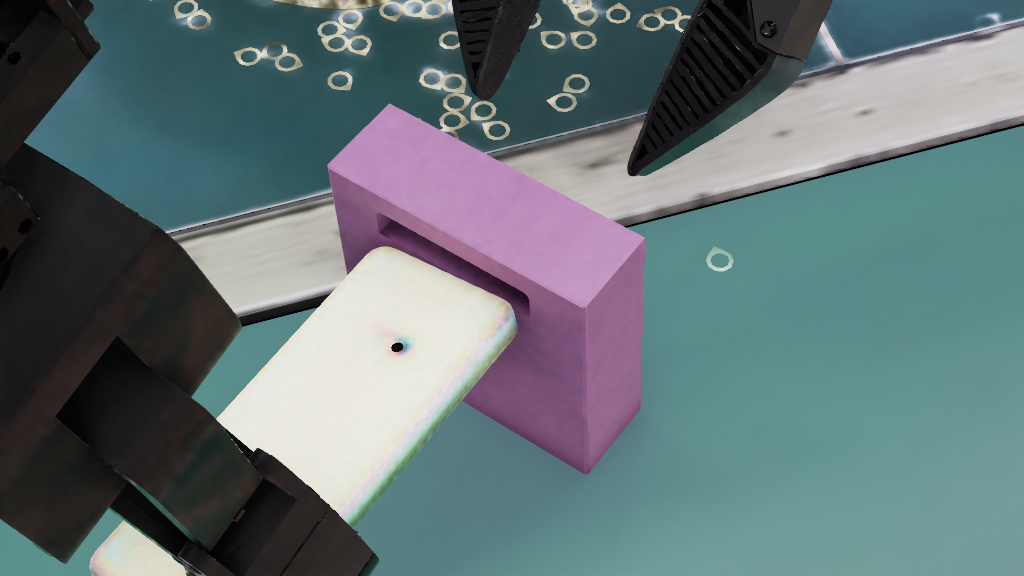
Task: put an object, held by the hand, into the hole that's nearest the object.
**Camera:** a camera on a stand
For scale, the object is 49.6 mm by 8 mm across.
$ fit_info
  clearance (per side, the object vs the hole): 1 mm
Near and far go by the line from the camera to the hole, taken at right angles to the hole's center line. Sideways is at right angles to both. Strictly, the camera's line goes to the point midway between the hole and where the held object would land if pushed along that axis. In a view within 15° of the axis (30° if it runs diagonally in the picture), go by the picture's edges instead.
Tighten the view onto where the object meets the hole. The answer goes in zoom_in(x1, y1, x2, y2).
zoom_in(190, 120, 600, 530)
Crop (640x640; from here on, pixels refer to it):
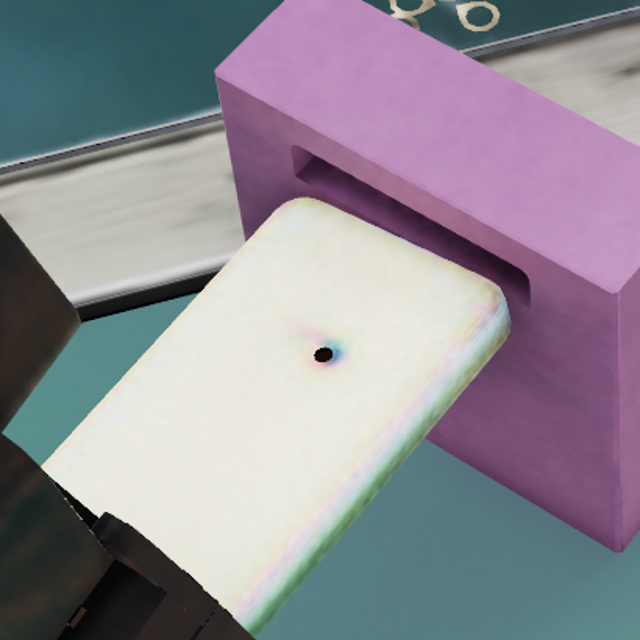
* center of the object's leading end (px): (407, 249)
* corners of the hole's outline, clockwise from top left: (289, 140), (529, 273), (531, 308), (295, 176)
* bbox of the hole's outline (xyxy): [289, 140, 531, 308]
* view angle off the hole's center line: 63°
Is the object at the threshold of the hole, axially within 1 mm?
yes
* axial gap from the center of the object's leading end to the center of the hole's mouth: 0.5 mm
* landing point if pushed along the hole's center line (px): (409, 247)
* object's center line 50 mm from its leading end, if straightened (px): (226, 446)
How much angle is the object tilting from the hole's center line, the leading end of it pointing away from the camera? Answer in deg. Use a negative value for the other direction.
-1
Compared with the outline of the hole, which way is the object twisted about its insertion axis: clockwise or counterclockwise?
It's twisted counterclockwise.
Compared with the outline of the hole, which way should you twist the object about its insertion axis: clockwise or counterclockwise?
Twist it clockwise.
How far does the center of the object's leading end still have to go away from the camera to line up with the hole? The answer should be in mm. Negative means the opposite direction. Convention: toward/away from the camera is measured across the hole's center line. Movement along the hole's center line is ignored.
-6.6
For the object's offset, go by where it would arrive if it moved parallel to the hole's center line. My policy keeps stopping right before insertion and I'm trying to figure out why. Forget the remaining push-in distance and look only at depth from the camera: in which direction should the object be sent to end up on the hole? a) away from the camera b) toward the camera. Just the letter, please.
b
